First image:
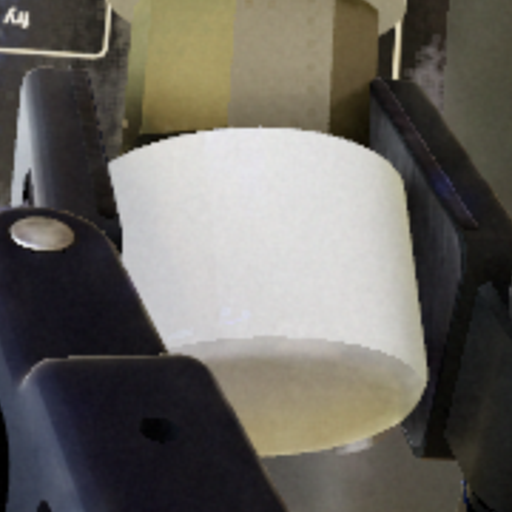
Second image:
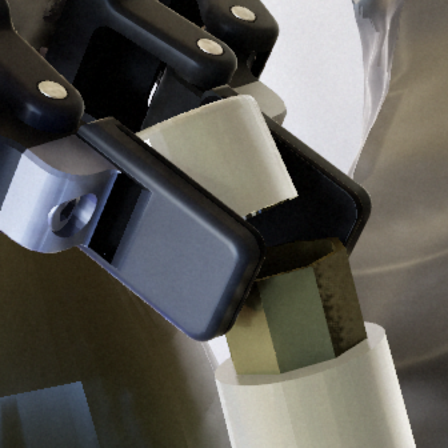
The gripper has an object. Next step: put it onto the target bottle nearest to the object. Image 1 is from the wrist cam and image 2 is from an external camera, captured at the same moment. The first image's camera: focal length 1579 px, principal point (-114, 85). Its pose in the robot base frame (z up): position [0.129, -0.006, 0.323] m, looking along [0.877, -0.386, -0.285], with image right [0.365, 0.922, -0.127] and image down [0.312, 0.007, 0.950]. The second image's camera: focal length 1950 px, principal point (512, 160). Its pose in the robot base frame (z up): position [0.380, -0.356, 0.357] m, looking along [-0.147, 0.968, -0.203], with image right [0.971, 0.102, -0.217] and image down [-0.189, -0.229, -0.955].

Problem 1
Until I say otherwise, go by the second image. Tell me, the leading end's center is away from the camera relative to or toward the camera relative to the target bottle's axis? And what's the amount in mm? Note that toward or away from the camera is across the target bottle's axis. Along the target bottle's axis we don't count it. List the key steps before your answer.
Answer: The second image: leading end at (216, 229), target bottle at (275, 259)
The first image: leading end at (236, 207), target bottle at (243, 162)
Let g be the gap along the axis, d the offset away from the second image's camera, and s the offset to the right in the second image
s ≈ -8.6 mm
In the second image it looks 7.8 mm out along the axis: 0.97 g + 0.22 d = 7.8
In the first image it looks -0.4 mm across the axis (right is positive): 0.89 d + 0.46 s = -0.4
Solving: g = 7.1 mm, d = 4.0 mm
So: away, 4.0 mm
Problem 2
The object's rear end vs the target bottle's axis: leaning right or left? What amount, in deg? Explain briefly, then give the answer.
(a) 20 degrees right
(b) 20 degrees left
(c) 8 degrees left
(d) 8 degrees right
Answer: Leading end at (216, 229)
10 mm back along its center line: (194, 176)
If it were straight, that would be at (202, 175)
The difference has a component of 8.3 px left
At about 5.79 px/mm, that's 8.3 / 5.79 = 1.4 mm
Its rear end leans asin(1.4 / 10) = 8° that way, so its leading end points right
So: c
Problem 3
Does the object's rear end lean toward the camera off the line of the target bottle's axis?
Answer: no
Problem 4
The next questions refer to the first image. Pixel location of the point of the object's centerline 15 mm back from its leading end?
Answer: (249, 356)
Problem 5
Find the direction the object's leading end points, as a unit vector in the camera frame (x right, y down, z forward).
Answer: [0.04, -0.85, 0.52]
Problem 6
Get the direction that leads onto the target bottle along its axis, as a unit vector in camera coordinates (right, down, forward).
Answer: [0.13, -0.95, 0.29]
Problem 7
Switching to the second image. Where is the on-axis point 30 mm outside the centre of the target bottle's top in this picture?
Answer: (233, 94)
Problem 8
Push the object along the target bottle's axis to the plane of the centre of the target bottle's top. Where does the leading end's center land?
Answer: (226, 267)
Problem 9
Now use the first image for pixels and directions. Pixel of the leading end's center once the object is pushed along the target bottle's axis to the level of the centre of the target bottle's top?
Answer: (241, 136)
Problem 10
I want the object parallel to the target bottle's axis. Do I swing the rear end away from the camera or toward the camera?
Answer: away
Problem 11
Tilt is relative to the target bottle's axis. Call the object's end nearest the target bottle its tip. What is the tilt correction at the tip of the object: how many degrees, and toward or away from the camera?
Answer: 13° toward the camera
